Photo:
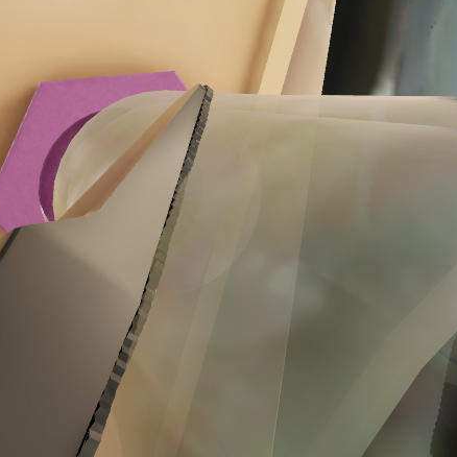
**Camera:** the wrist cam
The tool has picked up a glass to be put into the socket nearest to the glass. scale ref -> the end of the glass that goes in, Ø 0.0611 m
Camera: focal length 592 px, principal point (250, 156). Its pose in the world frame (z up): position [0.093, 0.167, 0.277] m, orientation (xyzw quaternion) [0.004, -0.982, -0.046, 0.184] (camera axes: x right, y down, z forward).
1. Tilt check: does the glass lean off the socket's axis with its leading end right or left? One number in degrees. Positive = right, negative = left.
-1
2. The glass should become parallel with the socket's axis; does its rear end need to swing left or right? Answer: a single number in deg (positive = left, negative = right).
1
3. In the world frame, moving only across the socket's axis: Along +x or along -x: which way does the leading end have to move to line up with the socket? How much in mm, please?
-x, 1.1 mm
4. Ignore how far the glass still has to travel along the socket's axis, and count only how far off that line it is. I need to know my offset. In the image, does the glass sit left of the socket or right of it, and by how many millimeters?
Left of it, 0.9 mm
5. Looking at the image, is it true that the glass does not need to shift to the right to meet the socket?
No
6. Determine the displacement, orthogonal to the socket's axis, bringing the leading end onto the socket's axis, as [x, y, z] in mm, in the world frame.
[-1.1, 8.4, 0.0]
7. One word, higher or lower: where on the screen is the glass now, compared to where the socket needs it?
higher
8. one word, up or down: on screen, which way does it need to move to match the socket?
down
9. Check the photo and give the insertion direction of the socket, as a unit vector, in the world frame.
[0.00, 0.00, -1.00]
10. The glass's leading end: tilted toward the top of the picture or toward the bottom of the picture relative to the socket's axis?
up
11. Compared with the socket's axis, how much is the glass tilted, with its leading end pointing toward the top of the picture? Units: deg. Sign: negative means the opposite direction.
3
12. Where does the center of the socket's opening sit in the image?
(124, 188)
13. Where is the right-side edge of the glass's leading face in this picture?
(262, 190)
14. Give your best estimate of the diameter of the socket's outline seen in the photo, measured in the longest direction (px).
165 px
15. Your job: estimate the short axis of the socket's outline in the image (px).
158 px
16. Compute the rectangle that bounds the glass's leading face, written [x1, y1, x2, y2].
[53, 90, 262, 299]
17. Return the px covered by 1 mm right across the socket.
2.5
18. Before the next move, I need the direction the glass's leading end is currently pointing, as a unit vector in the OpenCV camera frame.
[-0.37, -0.14, 0.92]
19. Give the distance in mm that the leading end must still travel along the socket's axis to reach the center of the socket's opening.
Hard to tell from nearly end-on: roughly 62 to 88 mm. A look from the side would settle it.
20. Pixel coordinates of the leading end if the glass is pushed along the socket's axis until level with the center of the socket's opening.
(121, 167)
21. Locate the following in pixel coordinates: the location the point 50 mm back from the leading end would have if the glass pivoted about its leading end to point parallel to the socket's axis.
(220, 235)
